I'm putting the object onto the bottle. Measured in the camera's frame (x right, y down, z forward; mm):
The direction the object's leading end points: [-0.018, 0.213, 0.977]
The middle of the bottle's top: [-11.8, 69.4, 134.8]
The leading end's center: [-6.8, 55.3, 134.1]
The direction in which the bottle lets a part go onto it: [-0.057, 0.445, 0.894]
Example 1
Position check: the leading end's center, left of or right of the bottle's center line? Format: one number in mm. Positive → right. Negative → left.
4.5
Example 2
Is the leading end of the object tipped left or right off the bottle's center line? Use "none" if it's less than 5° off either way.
none
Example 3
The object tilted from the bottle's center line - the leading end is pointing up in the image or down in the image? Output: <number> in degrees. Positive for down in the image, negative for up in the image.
-14
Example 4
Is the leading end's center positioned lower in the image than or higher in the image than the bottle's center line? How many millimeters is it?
Higher, 12.3 mm
